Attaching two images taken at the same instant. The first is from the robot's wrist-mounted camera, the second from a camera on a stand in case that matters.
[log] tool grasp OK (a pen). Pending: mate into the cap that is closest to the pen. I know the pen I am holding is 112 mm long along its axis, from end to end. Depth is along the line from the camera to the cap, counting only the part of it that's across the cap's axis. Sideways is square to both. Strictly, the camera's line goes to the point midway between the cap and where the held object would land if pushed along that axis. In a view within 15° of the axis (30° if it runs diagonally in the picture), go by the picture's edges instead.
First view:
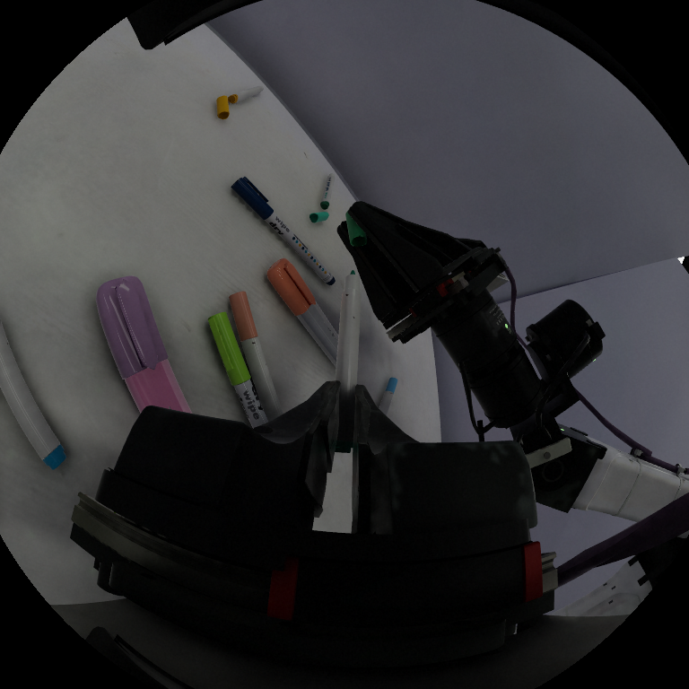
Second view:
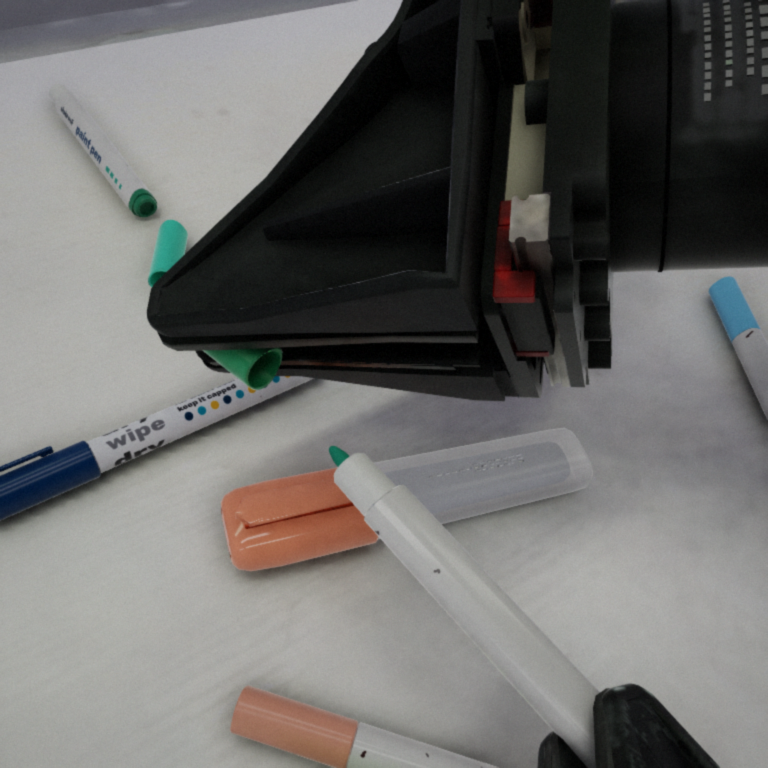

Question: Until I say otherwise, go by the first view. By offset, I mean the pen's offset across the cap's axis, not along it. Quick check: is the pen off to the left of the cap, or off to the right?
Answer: It's off to the left.
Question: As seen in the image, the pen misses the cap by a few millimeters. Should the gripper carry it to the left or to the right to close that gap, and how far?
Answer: To the right, 7.4 mm
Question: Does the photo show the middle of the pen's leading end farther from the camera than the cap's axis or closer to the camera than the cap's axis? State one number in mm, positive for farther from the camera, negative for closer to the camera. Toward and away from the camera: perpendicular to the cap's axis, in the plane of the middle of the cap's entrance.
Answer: 2.0
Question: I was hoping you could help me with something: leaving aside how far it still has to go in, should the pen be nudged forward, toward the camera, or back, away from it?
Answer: forward
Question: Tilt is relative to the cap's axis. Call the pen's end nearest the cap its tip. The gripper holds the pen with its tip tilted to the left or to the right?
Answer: The tip is tilted to the right.
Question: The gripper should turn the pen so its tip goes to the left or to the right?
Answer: So the tip goes to the left.
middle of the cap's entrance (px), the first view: [358, 241]
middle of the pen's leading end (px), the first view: [353, 270]
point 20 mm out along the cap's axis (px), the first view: [363, 263]
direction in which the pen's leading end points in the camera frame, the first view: [0.06, -0.93, 0.37]
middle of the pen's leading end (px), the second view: [330, 446]
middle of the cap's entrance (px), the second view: [264, 369]
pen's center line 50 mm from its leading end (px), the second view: [485, 615]
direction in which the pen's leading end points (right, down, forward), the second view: [-0.66, -0.66, 0.35]
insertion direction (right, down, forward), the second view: [-0.74, -0.53, 0.41]
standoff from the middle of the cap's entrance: 22.9 mm
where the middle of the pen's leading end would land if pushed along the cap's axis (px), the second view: [262, 393]
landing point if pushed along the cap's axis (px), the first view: [348, 245]
